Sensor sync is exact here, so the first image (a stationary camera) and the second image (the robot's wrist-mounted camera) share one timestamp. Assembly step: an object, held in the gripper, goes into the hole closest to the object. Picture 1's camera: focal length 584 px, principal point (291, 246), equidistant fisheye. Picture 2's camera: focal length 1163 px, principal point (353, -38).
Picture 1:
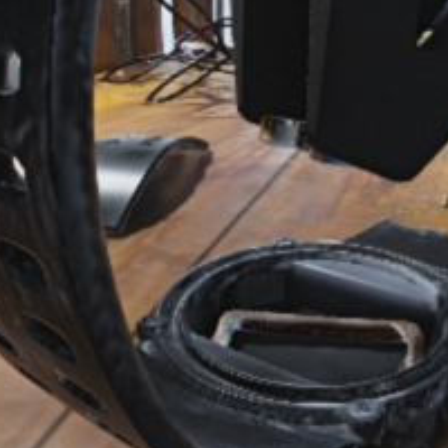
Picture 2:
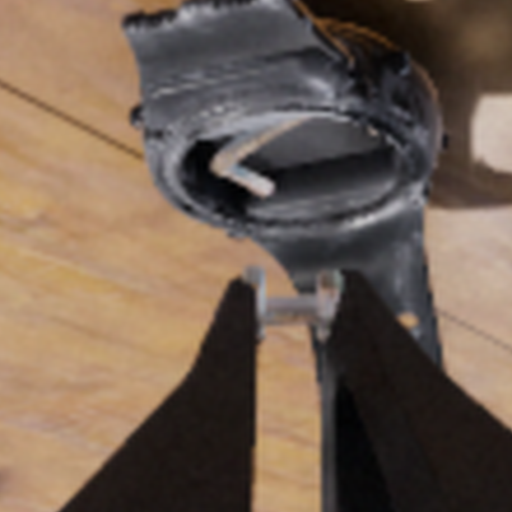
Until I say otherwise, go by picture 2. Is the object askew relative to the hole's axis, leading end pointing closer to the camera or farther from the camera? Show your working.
If it were straight, the object would be seen about 66° from end-on
It's seen about 52° from end-on
Its rear end leans 66 - 52 = 14° closer to the camera, so its leading end points farther from the camera
So: farther

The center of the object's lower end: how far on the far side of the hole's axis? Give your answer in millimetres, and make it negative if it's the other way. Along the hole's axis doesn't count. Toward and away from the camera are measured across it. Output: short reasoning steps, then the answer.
Picture 2: leading end at (291, 294), hole at (292, 174)
Picture 1: leading end at (329, 157), hole at (316, 306)
Let g be the gap along the axis, d the offset away from picture 2's camera, and s the offset to the right in picture 2
s ≈ -0.2 mm
In picture 2 it looks 17.3 mm out along the axis: 0.87 g + 0.49 d = 17.3
In picture 1 it looks 18.7 mm out along the axis: 0.87 g - 0.31 d - 0.39 s = 18.7
Solving: g = 20.8 mm, d = -1.7 mm
So: -1.7
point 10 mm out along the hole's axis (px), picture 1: (317, 240)
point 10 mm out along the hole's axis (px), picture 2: (293, 232)
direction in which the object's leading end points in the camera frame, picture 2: [-0.03, -0.58, 0.81]
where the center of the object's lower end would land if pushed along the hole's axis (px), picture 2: (291, 168)
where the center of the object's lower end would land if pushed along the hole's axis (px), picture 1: (325, 301)

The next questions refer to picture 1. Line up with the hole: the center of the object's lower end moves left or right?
left

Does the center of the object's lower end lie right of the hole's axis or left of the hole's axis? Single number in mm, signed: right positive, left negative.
1.3

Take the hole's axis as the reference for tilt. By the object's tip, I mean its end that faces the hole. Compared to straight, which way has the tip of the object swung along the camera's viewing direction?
Toward the camera

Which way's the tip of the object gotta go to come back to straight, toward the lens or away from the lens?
Away

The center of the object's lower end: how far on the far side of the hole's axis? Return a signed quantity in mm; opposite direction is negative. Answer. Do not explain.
1.4

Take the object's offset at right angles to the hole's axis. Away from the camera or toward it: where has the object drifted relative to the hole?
Away from it
